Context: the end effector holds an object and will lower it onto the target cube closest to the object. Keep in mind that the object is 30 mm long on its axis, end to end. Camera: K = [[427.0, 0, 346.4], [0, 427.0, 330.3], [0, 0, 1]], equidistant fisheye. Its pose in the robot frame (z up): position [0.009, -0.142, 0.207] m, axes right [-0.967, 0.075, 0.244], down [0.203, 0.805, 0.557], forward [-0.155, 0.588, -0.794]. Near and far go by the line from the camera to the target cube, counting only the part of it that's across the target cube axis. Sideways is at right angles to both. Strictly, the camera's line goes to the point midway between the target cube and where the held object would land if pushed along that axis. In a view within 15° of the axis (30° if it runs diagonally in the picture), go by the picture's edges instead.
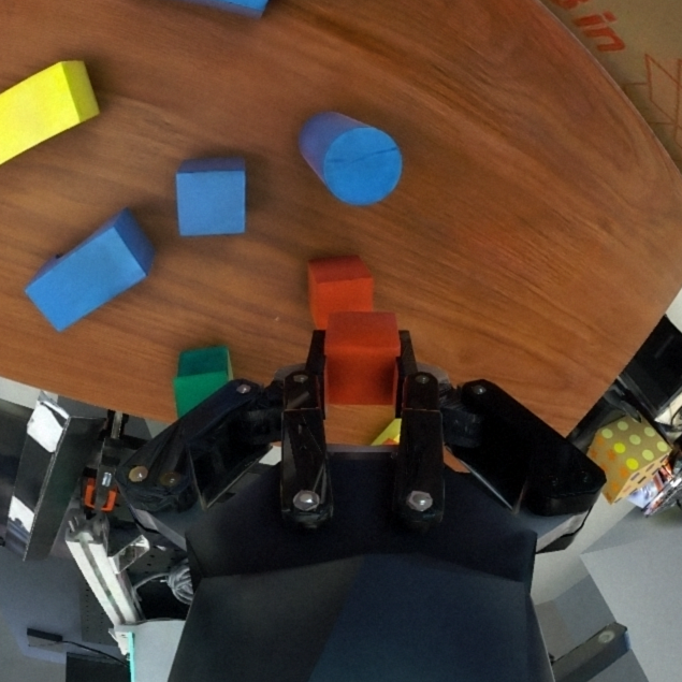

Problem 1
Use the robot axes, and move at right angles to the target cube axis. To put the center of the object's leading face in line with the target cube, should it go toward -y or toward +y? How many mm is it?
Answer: 0.7 mm -y

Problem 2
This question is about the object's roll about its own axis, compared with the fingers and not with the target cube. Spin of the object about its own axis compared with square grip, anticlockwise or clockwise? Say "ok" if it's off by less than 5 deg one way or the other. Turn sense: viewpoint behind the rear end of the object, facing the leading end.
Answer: ok

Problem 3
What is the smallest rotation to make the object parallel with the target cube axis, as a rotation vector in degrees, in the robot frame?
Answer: [-7, -15, 0]

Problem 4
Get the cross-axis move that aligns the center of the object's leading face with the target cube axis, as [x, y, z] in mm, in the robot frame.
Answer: [0.2, -0.7, 0.0]

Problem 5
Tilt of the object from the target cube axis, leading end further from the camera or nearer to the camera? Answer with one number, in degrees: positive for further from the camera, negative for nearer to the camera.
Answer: 11.0

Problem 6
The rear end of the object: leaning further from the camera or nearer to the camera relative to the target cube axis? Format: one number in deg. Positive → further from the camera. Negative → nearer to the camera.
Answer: -11.0

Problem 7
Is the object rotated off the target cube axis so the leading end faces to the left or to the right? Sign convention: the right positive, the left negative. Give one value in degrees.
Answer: 12.3

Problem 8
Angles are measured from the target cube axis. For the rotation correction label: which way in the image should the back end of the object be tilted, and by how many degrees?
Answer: Right, 12.3°

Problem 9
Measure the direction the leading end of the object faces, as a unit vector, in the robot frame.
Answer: [-0.26, 0.12, -0.96]

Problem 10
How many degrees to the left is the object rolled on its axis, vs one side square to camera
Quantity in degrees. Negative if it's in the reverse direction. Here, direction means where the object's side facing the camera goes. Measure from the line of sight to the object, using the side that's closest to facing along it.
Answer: -1.9
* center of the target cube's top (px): (345, 306)
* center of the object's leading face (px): (361, 339)
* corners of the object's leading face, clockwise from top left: (328, 310), (395, 311), (391, 365), (329, 364)
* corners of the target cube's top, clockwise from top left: (316, 283), (374, 277), (371, 326), (318, 334)
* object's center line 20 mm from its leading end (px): (361, 364)
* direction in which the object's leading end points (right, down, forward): [0.02, -0.49, 0.87]
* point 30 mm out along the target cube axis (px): (361, 340)
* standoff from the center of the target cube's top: 28.1 mm
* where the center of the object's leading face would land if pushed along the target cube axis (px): (346, 307)
